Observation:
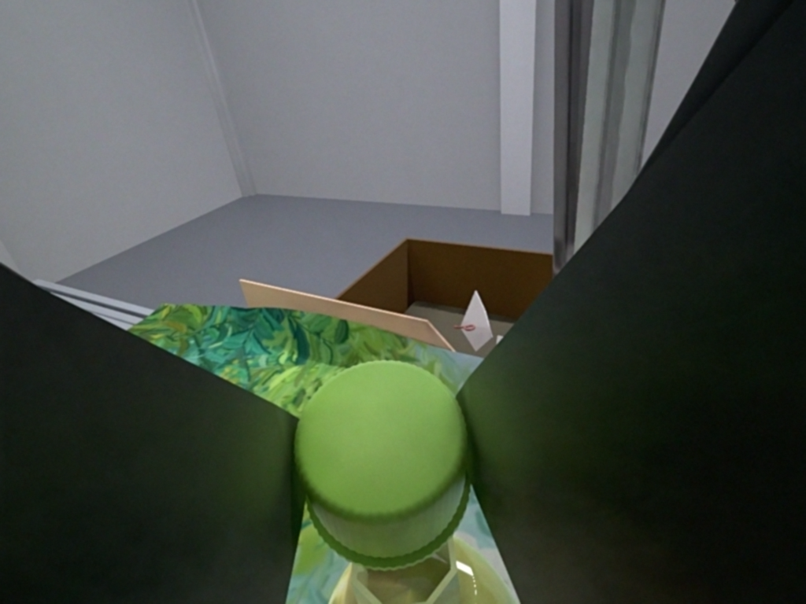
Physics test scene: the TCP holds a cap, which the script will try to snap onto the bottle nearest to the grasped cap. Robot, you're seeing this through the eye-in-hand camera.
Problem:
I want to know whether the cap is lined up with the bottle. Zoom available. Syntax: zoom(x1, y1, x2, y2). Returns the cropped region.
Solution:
zoom(250, 290, 540, 580)
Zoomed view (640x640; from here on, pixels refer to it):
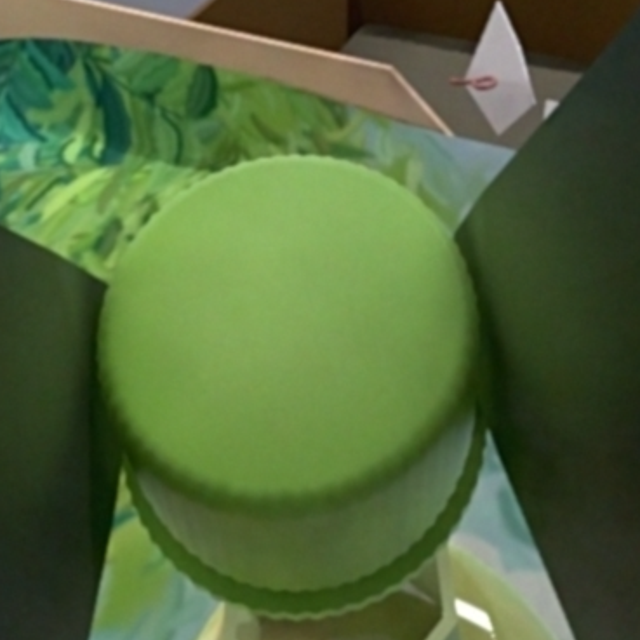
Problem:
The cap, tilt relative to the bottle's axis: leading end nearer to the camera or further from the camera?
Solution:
further
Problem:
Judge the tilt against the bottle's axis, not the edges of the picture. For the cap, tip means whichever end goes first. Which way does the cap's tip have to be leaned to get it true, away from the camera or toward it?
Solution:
Toward
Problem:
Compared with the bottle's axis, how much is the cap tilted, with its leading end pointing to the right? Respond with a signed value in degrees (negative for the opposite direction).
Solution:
-1
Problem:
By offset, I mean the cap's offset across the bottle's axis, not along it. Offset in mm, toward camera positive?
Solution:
2.7 mm
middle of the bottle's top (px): (338, 584)
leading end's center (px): (304, 413)
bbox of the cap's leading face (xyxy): [124, 251, 487, 621]
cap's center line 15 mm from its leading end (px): (291, 335)
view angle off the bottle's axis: 31 deg
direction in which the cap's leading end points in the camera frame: [0.05, 0.69, 0.72]
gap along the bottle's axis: 31.8 mm
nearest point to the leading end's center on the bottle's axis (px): (299, 389)
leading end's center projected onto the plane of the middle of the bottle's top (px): (344, 608)
